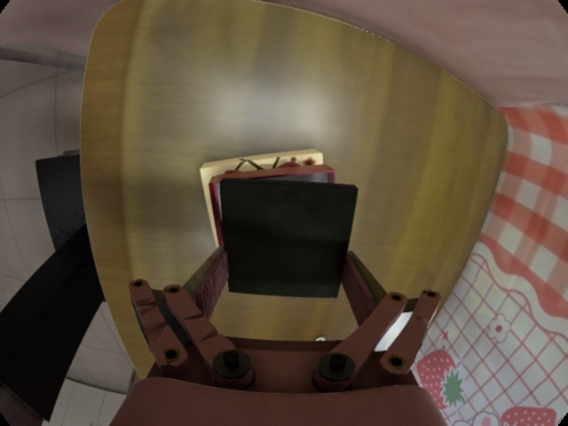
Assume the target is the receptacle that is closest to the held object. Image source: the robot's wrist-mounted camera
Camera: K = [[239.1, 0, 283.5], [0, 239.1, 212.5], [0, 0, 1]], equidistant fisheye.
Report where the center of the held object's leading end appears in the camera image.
(286, 241)
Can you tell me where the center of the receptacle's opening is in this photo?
(280, 233)
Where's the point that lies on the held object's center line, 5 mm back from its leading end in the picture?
(285, 245)
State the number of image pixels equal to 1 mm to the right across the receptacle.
1.4
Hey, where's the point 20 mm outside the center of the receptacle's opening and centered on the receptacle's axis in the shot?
(285, 247)
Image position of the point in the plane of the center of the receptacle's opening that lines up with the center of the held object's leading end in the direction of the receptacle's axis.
(281, 229)
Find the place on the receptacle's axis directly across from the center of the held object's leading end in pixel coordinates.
(284, 246)
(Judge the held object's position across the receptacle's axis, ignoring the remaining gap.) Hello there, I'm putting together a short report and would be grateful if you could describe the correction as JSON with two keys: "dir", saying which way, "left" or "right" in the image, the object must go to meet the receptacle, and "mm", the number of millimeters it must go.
{"dir": "left", "mm": 1.7}
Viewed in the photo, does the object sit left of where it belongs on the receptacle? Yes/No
No
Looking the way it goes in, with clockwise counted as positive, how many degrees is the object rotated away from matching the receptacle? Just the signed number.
+6
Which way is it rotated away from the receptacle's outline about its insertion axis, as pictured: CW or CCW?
CW
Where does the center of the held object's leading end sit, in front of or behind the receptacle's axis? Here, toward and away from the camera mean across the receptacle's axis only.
In front
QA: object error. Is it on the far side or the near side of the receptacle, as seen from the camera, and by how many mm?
Near side, 3.1 mm
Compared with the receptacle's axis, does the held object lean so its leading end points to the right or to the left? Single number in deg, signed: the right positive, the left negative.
12
